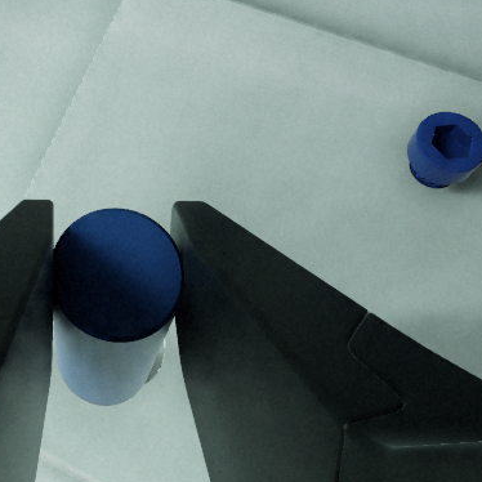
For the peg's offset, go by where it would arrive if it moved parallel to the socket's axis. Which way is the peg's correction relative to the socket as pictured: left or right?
Right
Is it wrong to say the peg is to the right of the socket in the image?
Yes
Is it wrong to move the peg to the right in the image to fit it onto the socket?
No
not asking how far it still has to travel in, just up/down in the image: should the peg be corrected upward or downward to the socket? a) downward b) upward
b
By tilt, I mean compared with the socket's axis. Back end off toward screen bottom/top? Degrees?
Toward screen top, 3°
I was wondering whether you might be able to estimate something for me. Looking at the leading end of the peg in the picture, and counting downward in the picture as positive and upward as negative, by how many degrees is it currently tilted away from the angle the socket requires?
+3°
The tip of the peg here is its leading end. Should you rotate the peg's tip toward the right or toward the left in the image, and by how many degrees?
Toward the right, 6°
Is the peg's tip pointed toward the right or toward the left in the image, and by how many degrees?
Toward the left, 6°
